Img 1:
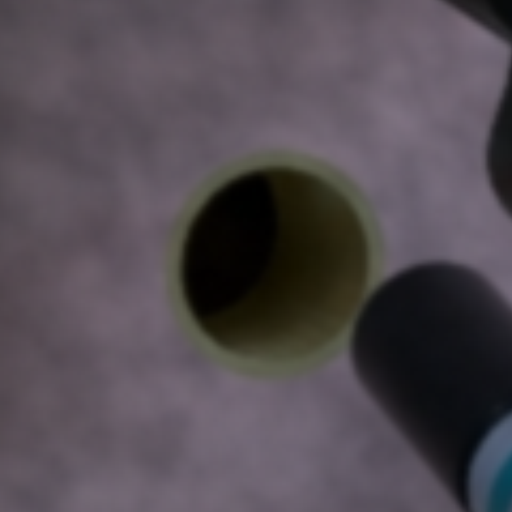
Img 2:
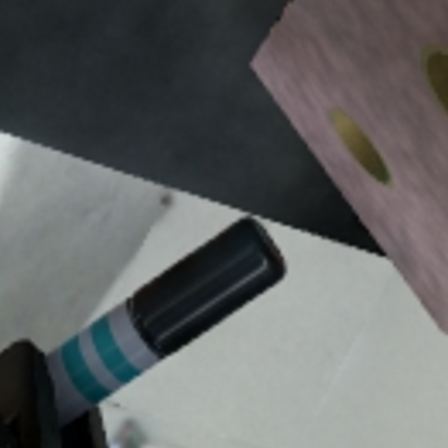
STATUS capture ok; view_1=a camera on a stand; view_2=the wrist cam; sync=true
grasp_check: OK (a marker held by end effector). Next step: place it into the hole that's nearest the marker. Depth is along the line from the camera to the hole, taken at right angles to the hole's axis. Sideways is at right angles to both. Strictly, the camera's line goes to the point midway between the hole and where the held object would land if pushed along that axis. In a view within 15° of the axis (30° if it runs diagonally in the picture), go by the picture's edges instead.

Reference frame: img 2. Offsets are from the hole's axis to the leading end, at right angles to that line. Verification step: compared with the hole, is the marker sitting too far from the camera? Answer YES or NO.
YES
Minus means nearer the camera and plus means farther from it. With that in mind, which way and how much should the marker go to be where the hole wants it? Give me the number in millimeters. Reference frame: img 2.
-3.2 mm
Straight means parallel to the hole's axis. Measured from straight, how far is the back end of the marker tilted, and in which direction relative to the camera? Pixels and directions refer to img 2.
16°, away from the camera
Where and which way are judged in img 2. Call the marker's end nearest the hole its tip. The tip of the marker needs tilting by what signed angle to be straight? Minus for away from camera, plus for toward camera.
-16°
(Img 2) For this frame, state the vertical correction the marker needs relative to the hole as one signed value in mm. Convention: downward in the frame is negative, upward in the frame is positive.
+3.6 mm
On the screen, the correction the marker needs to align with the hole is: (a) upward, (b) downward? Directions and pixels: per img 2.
(a) upward
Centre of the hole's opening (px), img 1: [275, 265]
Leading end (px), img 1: [422, 330]
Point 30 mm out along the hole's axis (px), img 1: [400, 320]
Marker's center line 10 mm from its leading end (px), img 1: [469, 385]
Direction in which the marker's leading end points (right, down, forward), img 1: [-0.38, -0.43, 0.82]
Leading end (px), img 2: [270, 242]
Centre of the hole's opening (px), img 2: [361, 148]
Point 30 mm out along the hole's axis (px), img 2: [220, 251]
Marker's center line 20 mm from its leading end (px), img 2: [175, 307]
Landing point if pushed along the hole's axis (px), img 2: [370, 167]
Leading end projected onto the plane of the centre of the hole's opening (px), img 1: [330, 289]
